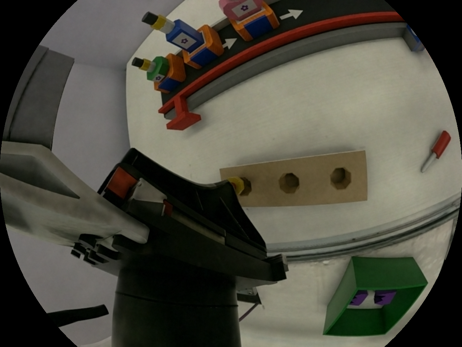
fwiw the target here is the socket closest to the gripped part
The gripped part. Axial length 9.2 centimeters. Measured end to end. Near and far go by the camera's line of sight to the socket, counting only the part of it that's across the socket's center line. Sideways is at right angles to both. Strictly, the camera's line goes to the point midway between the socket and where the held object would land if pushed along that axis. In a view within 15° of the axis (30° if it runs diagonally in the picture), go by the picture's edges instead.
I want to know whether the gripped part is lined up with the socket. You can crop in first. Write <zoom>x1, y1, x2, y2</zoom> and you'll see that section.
<zoom>170, 120, 270, 220</zoom>
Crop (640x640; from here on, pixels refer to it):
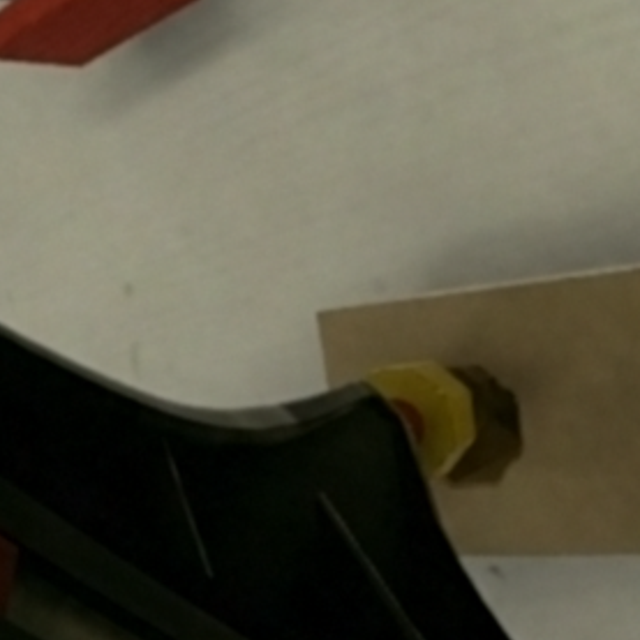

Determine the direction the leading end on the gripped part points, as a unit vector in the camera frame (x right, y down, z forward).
[0.35, -0.07, 0.93]

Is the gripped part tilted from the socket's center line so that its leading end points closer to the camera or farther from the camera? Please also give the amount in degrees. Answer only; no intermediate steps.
Farther, 10 degrees

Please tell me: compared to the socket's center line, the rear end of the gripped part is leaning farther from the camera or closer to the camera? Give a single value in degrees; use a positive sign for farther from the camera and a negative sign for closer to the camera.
-10

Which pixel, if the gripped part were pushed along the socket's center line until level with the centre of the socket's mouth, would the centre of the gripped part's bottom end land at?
(456, 403)

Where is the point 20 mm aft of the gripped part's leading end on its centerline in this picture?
(414, 420)

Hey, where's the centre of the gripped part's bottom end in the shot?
(447, 407)

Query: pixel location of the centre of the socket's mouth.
(465, 427)

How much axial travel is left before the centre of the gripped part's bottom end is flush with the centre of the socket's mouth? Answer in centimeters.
0.40 cm

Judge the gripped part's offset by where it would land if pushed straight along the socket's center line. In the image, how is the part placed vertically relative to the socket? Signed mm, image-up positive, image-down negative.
+5.4 mm

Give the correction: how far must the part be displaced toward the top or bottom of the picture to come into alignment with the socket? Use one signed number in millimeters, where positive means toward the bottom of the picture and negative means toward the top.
+5.4 mm
